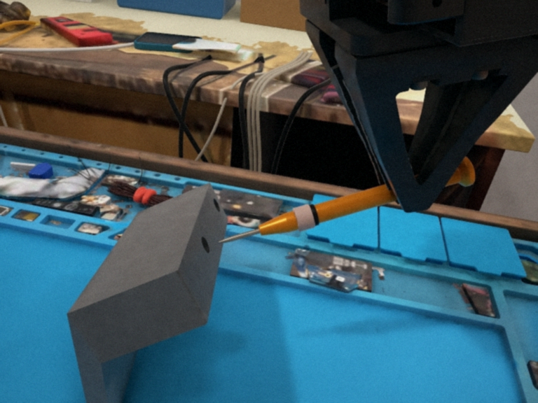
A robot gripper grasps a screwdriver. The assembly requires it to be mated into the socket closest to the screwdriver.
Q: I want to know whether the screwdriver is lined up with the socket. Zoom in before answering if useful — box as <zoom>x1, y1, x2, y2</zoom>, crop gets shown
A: <zoom>190, 180, 290, 280</zoom>
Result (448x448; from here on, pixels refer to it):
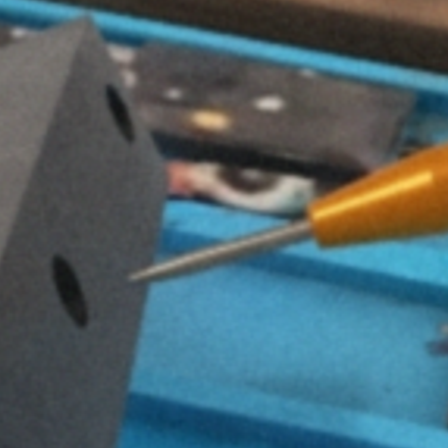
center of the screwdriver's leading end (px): [128, 281]
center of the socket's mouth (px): [70, 291]
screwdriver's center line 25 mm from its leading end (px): [383, 207]
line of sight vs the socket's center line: 73°
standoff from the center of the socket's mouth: 4.7 mm
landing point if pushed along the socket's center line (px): [83, 299]
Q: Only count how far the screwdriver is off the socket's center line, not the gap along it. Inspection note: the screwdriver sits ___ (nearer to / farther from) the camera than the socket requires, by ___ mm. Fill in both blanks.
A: Farther from, 3.2 mm
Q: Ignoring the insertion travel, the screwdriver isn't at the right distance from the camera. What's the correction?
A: Bring it closer to the camera.
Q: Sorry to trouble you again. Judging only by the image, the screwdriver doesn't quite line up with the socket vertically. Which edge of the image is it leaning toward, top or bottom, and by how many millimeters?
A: Bottom, 1.1 mm
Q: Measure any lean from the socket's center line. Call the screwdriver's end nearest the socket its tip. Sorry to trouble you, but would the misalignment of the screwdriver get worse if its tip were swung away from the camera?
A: No
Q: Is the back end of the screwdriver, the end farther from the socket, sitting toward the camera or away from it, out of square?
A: Away from it
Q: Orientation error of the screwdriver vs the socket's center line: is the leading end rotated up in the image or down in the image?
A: up
